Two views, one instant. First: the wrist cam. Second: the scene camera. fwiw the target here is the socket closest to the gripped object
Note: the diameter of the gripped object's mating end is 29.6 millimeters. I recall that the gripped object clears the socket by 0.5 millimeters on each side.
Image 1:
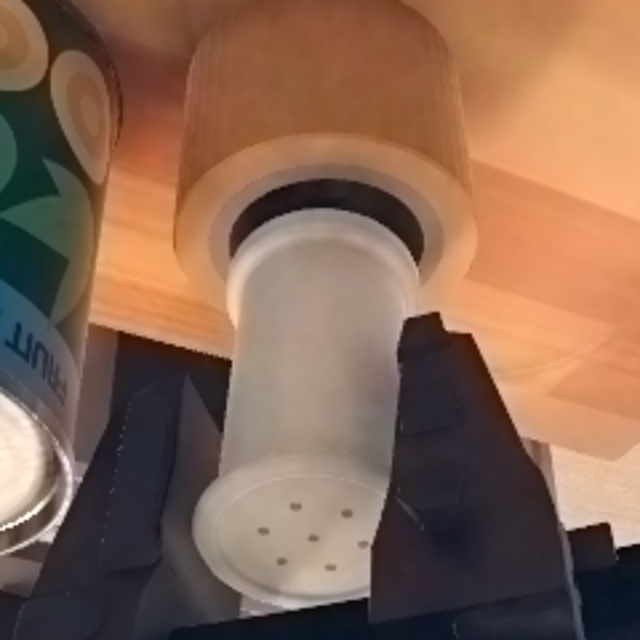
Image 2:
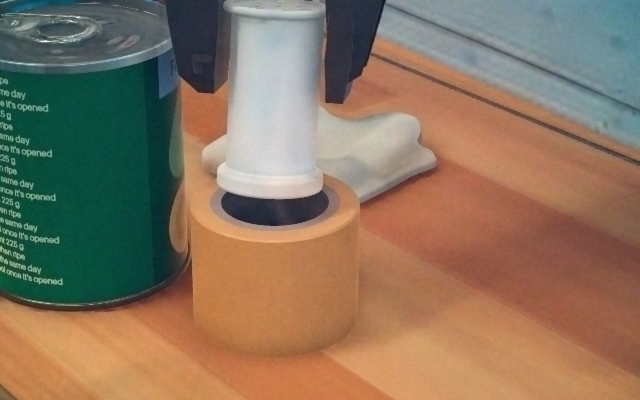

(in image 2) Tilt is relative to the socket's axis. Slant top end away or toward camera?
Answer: toward
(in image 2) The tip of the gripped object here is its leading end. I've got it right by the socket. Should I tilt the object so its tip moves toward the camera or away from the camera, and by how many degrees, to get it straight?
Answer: Tip away from the camera, 11°
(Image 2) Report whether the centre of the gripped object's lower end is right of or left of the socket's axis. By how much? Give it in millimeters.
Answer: 2 mm left
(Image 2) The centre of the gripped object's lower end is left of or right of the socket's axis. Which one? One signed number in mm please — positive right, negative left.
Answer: -2
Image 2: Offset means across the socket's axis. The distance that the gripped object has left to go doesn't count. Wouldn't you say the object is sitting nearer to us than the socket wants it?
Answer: Yes
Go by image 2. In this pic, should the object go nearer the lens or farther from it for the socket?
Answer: Farther
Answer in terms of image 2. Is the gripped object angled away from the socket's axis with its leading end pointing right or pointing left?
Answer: left
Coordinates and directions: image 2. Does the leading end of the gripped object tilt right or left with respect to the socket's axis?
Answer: left
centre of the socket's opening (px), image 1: (326,247)
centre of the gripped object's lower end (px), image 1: (323,284)
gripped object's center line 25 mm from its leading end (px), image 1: (319,396)
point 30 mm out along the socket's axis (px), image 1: (330,407)
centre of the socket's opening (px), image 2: (275,201)
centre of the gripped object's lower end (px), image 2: (269,186)
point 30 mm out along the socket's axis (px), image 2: (274,102)
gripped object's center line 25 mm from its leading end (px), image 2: (273,98)
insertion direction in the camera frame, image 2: [-0.01, 0.90, 0.44]
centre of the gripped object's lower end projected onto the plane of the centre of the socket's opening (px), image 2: (269,204)
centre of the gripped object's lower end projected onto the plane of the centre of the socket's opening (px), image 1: (323,257)
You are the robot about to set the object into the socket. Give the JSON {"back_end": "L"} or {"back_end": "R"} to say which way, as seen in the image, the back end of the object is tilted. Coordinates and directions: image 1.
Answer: {"back_end": "L"}
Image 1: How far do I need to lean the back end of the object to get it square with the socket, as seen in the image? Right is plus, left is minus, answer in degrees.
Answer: 2°
